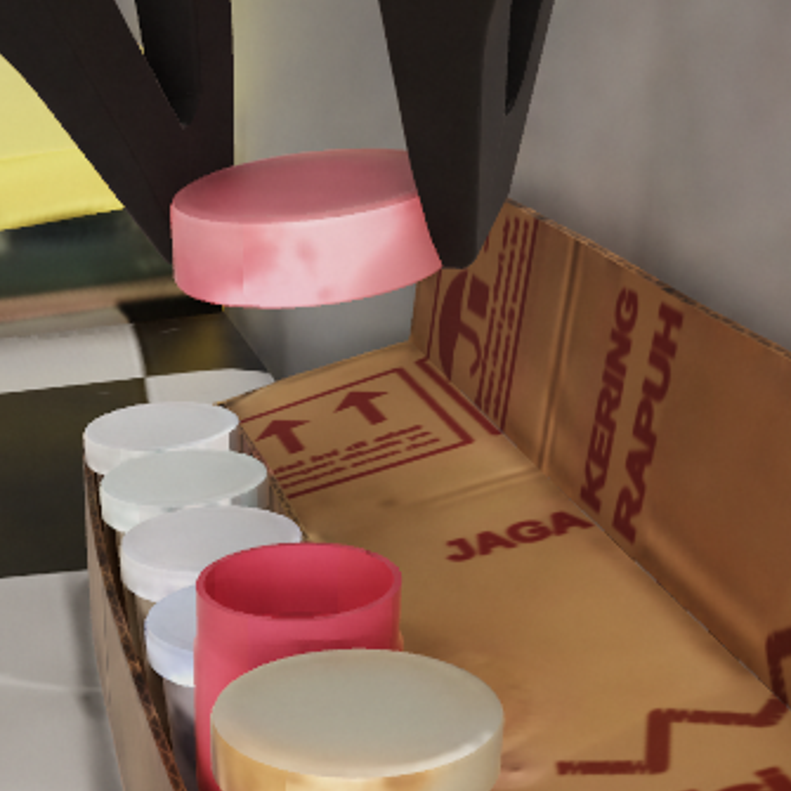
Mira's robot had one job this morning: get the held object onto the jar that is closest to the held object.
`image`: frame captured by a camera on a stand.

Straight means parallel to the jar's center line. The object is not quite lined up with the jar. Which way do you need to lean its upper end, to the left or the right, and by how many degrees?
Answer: To the right, 2°

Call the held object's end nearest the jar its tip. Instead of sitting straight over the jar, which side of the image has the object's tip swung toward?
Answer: Right

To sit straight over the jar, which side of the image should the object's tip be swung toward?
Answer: Left

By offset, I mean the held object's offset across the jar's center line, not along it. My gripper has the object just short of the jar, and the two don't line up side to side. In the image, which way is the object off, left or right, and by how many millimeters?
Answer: Right, 0.9 mm

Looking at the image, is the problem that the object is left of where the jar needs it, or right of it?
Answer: It's right of it.

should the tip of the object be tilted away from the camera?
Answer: no

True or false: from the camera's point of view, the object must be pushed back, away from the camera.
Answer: False

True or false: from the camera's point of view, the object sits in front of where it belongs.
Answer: False

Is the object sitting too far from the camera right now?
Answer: Yes
